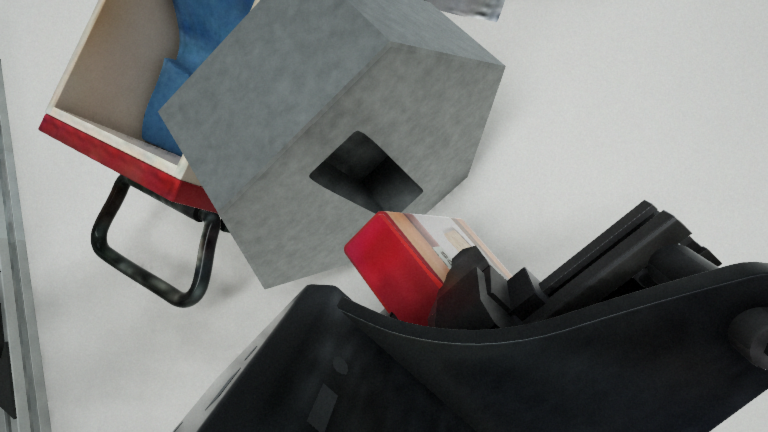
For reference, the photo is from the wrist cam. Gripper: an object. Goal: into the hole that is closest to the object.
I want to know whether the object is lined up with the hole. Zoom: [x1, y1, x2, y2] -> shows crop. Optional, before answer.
[230, 10, 530, 310]
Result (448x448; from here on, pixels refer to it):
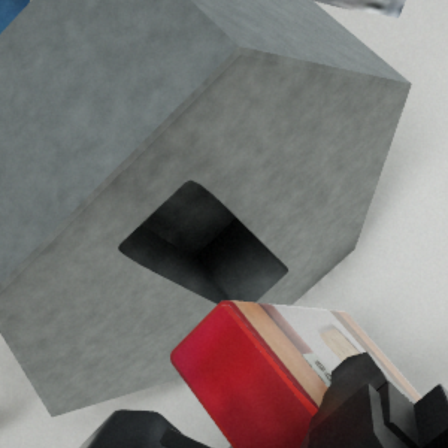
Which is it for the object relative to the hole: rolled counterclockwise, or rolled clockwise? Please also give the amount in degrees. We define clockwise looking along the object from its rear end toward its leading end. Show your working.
Across its leading end, its midline runs from (249, 350) to (298, 303)
Matched to the hole, that would run from (247, 350) to (300, 303)
So it's rolled about 11° counterclockwise
=> 11° counterclockwise
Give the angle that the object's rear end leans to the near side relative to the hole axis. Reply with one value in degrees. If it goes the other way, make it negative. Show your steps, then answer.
If it were straight, the object would be seen about 73° from end-on
It's seen about 74° from end-on
Its rear end leans 74 - 73 = 1° to the far side, so its leading end points to the near side
=> -1
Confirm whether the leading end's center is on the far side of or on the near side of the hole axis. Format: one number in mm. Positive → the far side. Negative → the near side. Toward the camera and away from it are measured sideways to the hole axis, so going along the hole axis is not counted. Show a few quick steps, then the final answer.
Leading end at (273, 327), hole at (222, 262)
Gap along the axis ≈ 25.6 mm
Pushed straight in, it lands at (211, 252)
Its miss has a component of 14.1 px to the near side
Scale that way ≈ 1.7 px/mm
Offset = 14.1 / 1.7 = 8.3 mm
=> -8.3
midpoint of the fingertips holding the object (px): (328, 433)
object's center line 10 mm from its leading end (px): (299, 359)
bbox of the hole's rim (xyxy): [112, 174, 292, 316]
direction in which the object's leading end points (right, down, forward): [-0.59, -0.73, 0.34]
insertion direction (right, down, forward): [-0.58, -0.72, 0.37]
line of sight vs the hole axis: 65°
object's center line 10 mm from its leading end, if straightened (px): (299, 359)
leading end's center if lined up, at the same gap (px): (281, 333)
